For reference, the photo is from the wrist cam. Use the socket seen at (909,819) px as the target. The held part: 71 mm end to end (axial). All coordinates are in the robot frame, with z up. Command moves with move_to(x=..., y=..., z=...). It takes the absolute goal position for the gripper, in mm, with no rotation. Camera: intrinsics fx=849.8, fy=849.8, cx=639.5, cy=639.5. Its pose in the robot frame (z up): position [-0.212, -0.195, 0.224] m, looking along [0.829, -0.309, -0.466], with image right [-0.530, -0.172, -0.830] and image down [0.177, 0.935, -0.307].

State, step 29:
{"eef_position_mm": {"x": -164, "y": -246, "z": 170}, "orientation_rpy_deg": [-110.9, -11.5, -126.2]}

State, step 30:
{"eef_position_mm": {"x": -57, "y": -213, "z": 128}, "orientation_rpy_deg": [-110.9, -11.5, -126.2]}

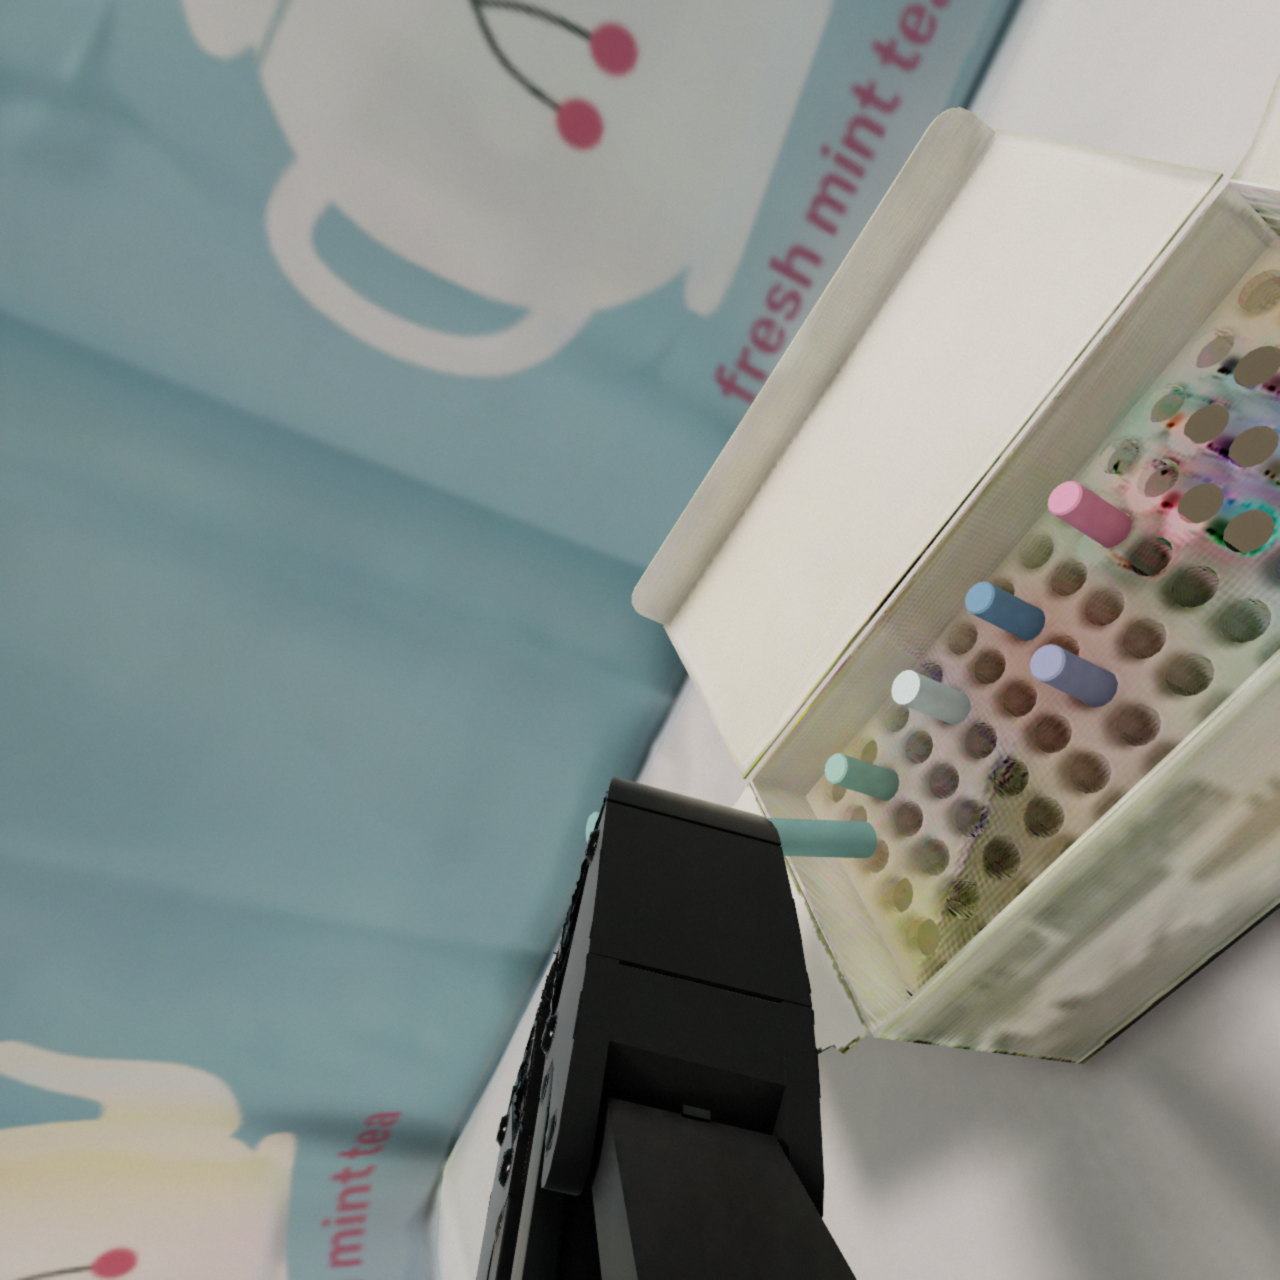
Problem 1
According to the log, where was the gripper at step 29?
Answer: {"x": -164, "y": -246, "z": 170}
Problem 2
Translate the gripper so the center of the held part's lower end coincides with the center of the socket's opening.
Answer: move_to(x=-56, y=-221, z=113)
